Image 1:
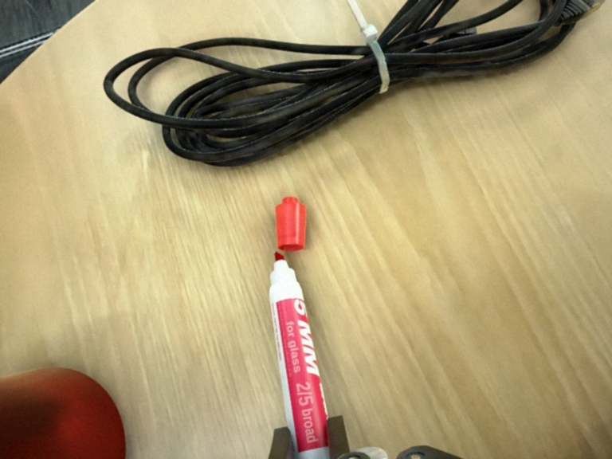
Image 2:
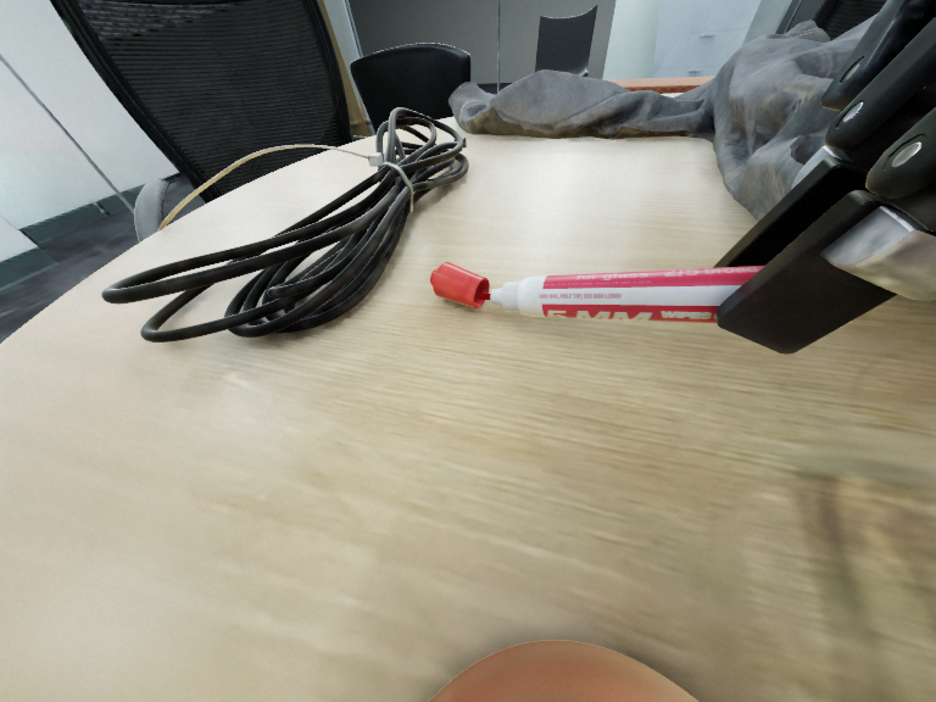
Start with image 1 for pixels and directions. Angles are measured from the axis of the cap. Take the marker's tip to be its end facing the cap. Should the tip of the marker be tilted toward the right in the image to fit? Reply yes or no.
yes

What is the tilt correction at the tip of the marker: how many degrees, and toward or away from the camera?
16° toward the camera

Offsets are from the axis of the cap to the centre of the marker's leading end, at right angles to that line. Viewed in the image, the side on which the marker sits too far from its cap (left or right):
Left

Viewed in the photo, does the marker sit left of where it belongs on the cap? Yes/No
Yes

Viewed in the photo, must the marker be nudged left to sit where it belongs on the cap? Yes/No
No

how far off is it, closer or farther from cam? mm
closer, 3.1 mm
